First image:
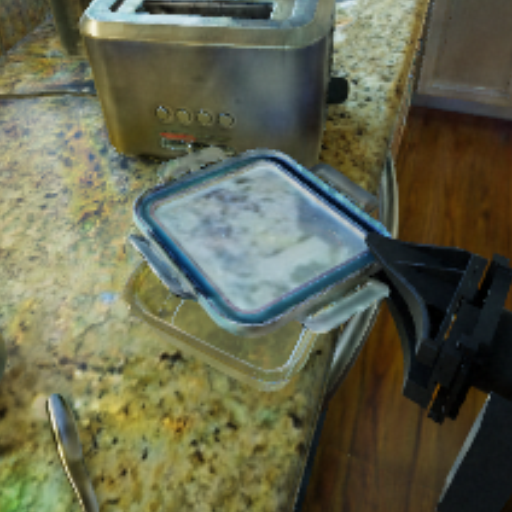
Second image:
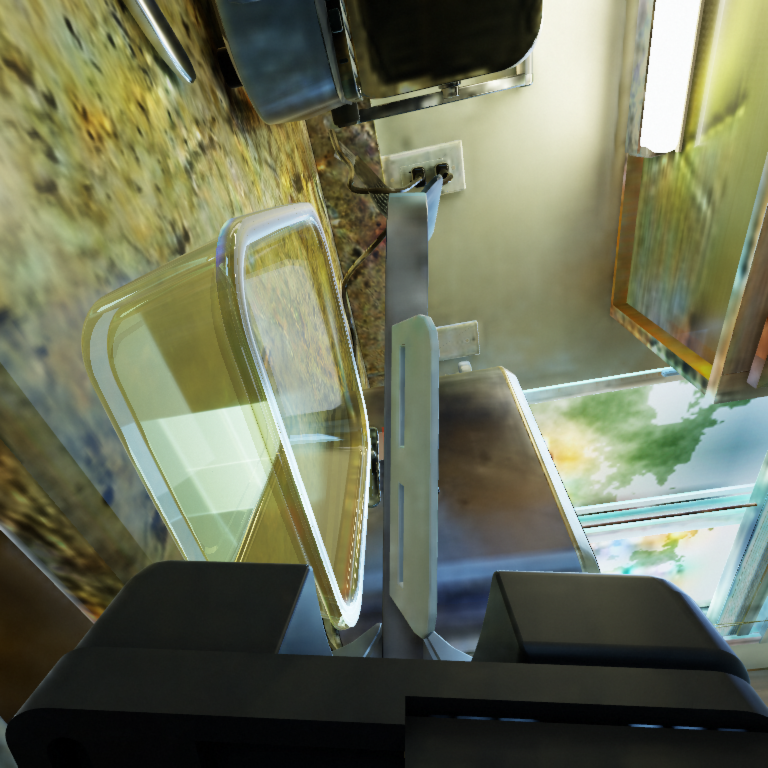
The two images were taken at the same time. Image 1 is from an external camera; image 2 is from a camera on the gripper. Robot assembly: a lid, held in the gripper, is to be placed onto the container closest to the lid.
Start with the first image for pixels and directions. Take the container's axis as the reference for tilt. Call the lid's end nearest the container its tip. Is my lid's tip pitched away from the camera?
No.

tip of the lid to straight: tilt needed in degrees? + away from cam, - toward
+7.6°

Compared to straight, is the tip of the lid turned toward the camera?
Yes

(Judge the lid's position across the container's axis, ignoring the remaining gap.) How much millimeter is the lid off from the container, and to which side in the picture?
17.8 mm to the right

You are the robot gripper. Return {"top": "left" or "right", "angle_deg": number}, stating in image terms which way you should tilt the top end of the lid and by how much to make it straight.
{"top": "left", "angle_deg": 6.9}

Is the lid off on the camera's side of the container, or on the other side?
the other side

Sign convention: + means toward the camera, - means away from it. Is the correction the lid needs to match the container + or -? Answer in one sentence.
The correction is +.
